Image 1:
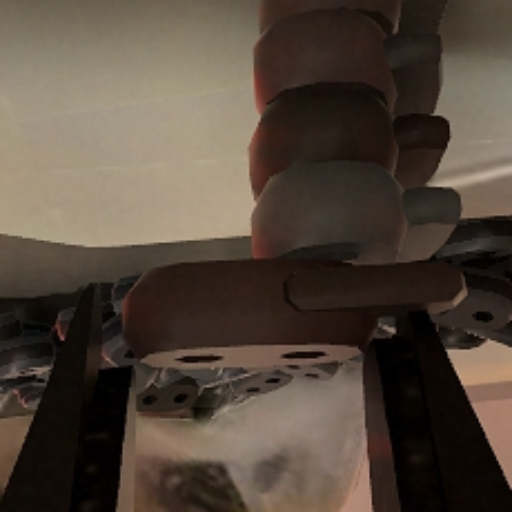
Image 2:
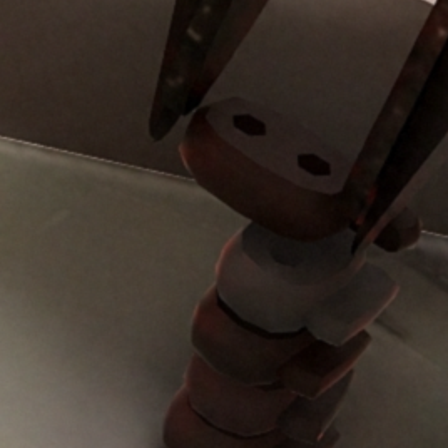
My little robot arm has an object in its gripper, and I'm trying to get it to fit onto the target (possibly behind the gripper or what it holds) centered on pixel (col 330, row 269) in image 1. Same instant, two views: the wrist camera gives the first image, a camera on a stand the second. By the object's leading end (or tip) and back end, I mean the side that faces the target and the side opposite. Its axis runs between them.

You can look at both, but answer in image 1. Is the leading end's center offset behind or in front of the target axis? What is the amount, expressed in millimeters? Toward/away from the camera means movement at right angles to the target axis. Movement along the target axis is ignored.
in front, 3.1 mm
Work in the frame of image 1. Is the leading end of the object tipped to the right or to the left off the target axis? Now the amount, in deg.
right, 1°
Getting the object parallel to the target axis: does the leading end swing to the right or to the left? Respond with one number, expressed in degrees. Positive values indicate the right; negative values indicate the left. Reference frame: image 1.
-1
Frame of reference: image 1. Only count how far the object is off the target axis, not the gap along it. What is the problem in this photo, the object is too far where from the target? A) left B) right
A
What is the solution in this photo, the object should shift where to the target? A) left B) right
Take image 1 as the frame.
B
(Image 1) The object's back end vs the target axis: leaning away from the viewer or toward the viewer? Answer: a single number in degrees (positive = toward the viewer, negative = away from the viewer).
0
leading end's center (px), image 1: (249, 275)
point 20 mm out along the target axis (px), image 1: (350, 500)
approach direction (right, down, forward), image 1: [-0.07, -0.93, 0.36]
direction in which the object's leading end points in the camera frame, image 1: [-0.05, -0.93, 0.36]
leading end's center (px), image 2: (260, 193)
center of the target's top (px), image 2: (302, 240)
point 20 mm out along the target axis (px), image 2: (367, 105)
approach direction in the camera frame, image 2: [-0.32, 0.77, 0.55]
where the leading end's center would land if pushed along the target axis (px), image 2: (258, 197)
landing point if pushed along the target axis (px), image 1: (248, 267)
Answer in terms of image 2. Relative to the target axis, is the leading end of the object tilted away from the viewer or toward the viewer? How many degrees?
0°
